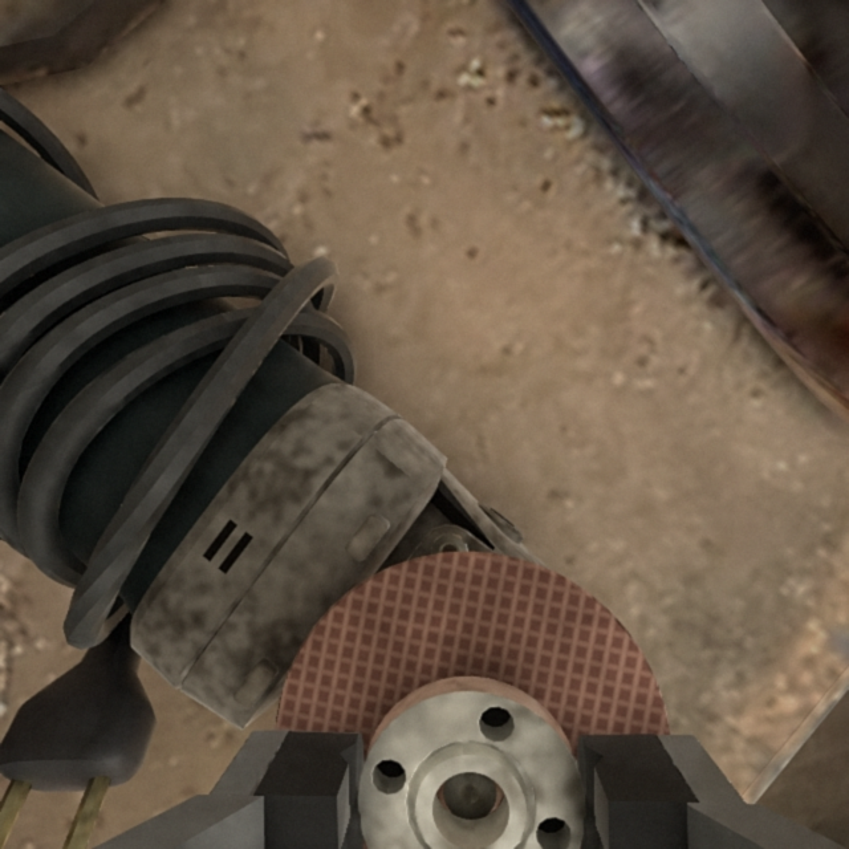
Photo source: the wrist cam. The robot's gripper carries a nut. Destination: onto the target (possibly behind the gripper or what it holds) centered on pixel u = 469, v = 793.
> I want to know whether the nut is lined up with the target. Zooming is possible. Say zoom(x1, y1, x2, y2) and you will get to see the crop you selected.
zoom(310, 559, 600, 849)
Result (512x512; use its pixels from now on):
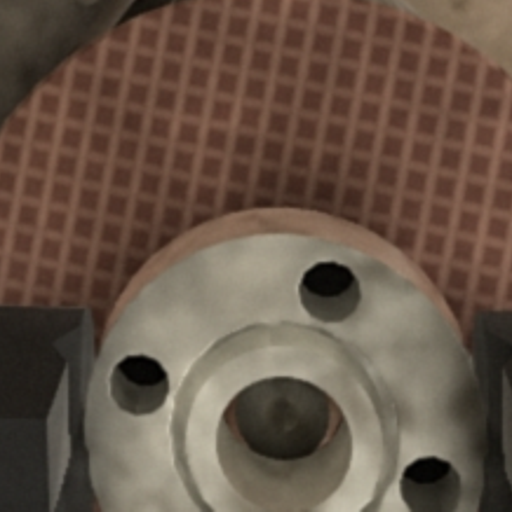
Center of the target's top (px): (282, 414)
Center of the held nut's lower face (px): (282, 396)
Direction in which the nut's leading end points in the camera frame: [0.06, 0.01, 1.00]
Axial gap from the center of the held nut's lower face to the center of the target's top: 1.4 mm
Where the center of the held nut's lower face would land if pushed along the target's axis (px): (282, 386)
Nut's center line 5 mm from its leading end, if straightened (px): (283, 435)

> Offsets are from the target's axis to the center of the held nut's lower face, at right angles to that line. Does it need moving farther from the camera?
Yes.

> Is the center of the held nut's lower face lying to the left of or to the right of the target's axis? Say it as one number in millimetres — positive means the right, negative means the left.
0.1

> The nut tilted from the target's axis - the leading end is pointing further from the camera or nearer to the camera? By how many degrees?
0 degrees
